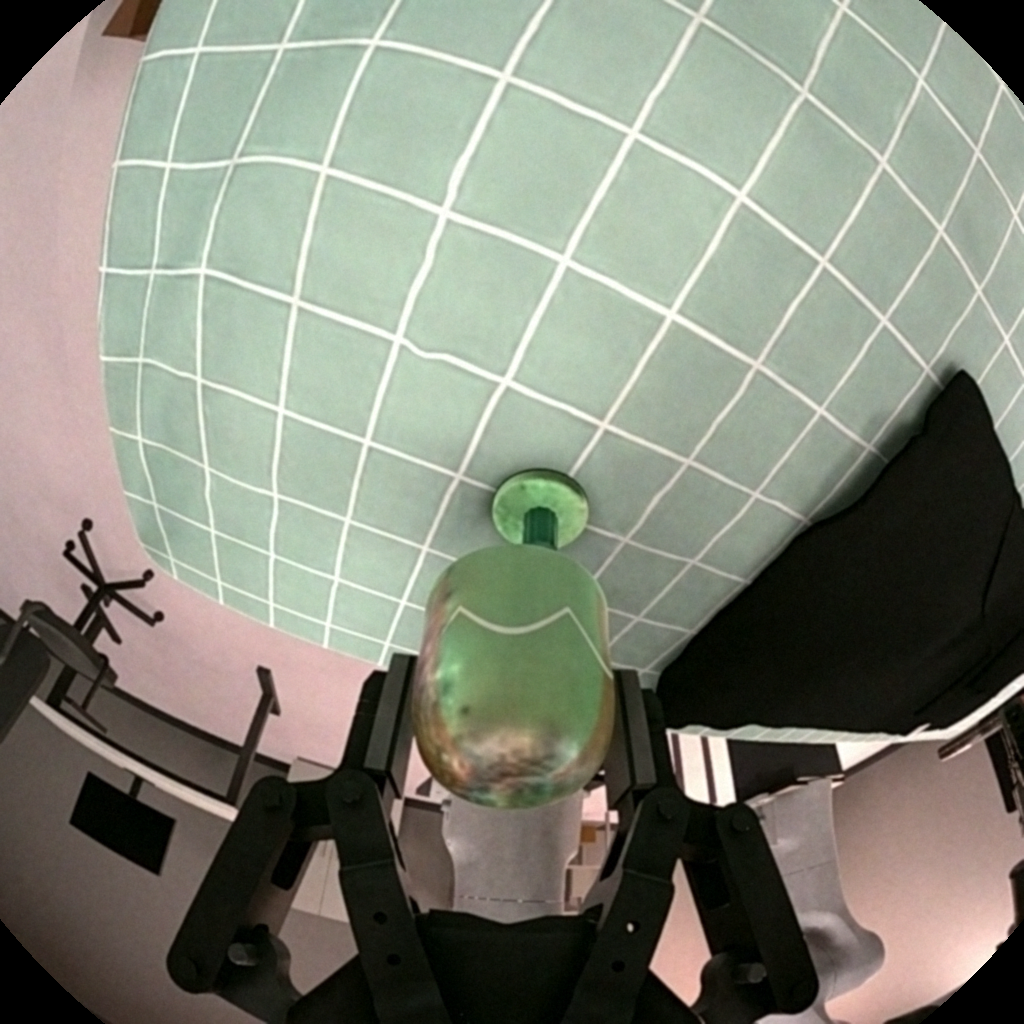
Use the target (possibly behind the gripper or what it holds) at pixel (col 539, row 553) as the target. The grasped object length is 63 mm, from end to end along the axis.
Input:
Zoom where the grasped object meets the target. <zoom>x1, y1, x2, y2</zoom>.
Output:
<zoom>360, 520, 620, 780</zoom>
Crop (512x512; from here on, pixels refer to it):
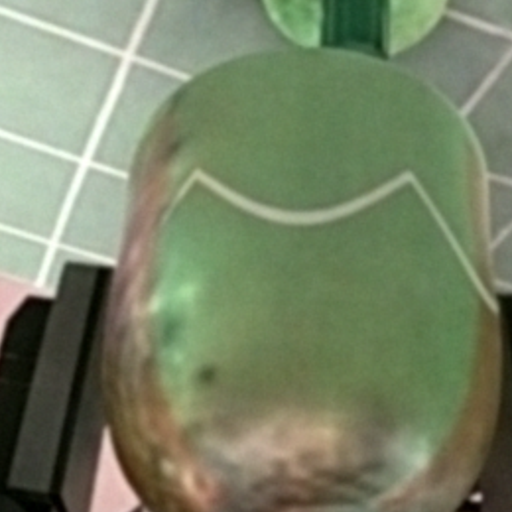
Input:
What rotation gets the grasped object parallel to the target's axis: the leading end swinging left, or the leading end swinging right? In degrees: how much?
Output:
2 degrees right
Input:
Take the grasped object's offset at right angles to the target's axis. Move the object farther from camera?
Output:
No
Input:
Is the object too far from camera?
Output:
Yes
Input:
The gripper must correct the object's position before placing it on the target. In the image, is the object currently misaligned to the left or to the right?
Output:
To the left
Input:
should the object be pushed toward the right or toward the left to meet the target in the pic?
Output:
toward the right
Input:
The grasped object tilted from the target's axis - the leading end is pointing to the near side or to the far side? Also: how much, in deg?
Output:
13 degrees to the far side
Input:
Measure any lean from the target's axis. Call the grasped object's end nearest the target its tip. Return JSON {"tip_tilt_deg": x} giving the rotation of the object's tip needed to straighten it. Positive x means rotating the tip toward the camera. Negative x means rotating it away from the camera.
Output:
{"tip_tilt_deg": 13}
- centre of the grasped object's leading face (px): (307, 197)
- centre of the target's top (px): (352, 66)
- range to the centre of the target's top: 16.5 cm
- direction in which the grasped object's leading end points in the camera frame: [0.02, -0.45, 0.89]
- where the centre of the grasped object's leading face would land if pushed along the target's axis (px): (315, 80)
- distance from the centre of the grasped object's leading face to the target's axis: 8.1 mm
